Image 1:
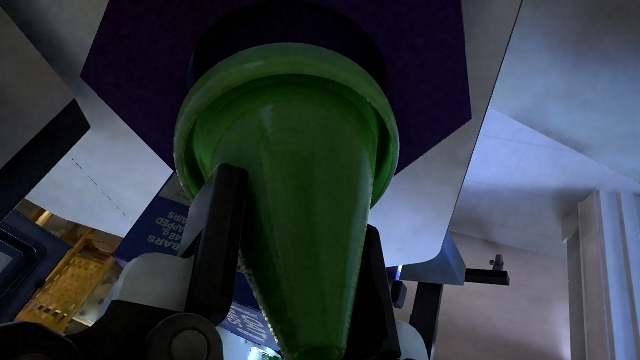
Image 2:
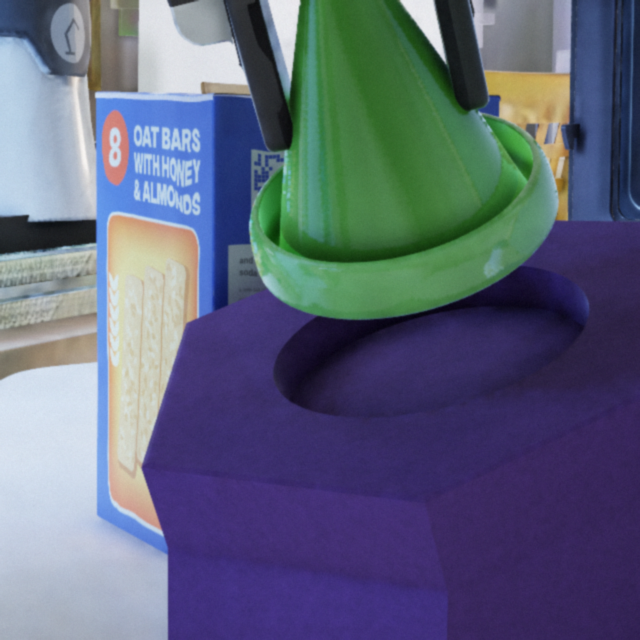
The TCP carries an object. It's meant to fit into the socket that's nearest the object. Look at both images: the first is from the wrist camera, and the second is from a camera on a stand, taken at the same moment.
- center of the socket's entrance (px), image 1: [290, 100]
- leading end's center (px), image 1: [288, 145]
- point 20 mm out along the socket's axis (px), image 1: [289, 134]
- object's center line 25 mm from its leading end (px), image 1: [295, 196]
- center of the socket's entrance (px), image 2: [429, 336]
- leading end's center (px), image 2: [407, 231]
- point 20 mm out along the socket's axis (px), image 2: [410, 259]
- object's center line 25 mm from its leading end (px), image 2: [382, 138]
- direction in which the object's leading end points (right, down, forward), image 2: [0.25, 0.80, 0.54]
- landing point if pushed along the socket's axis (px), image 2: [433, 336]
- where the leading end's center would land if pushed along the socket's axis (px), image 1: [289, 97]
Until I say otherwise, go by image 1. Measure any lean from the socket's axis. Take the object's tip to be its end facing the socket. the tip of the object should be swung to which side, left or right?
right
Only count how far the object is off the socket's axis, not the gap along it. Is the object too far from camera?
No
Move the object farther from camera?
Yes
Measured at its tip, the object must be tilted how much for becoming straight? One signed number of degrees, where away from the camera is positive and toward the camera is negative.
-7.9°
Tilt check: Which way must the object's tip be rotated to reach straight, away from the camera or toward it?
The tip must be rotated 7.9° toward the camera.
